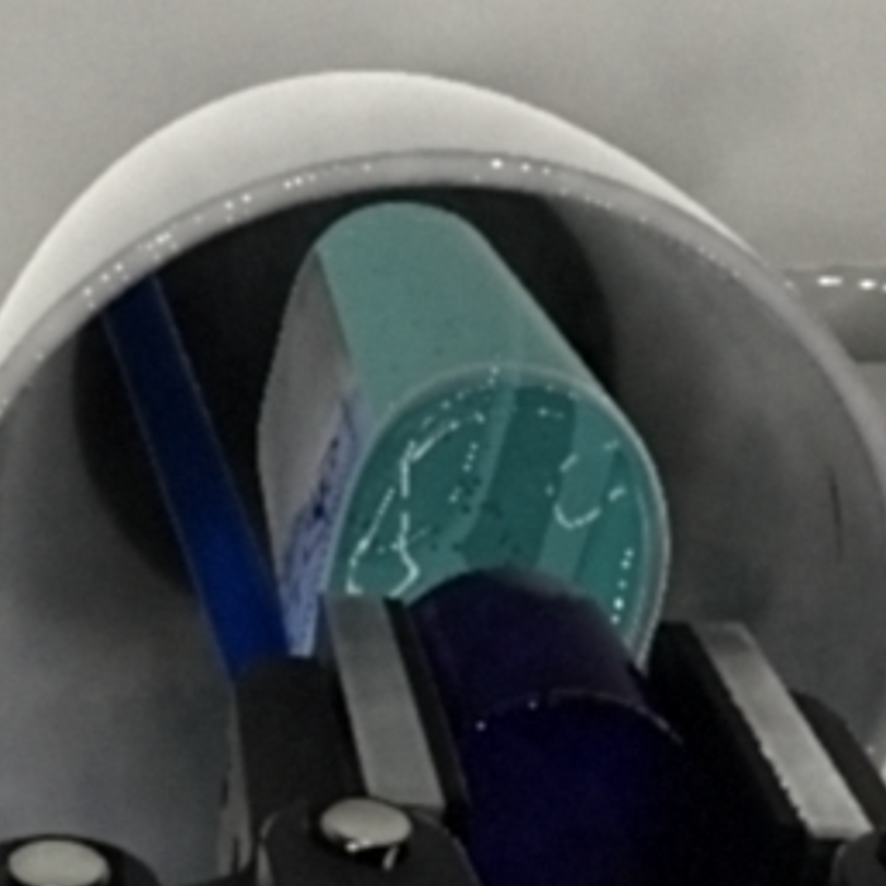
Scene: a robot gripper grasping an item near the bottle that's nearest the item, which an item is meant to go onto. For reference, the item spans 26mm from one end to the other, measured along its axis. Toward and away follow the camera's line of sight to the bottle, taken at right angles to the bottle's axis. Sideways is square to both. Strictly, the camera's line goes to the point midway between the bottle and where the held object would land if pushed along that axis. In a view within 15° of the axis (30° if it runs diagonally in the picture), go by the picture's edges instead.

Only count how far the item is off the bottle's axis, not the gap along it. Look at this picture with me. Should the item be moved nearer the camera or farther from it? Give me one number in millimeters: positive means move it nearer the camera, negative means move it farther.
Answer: -4.1 mm

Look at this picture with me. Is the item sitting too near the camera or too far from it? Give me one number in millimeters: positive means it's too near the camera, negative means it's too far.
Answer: +4.1 mm

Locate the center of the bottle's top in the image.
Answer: (496, 667)

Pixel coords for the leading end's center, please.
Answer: (497, 689)

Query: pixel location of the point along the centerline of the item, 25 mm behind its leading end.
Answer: (552, 832)

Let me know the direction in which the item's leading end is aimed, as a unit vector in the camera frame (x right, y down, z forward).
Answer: [0.01, -0.46, 0.89]

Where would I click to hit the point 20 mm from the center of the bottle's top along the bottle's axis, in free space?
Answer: (533, 769)

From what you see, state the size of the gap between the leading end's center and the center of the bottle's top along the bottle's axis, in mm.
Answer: 12.5 mm

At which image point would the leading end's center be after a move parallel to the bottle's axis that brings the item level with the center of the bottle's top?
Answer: (476, 630)

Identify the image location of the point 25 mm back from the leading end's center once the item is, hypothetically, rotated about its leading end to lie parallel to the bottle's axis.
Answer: (547, 834)
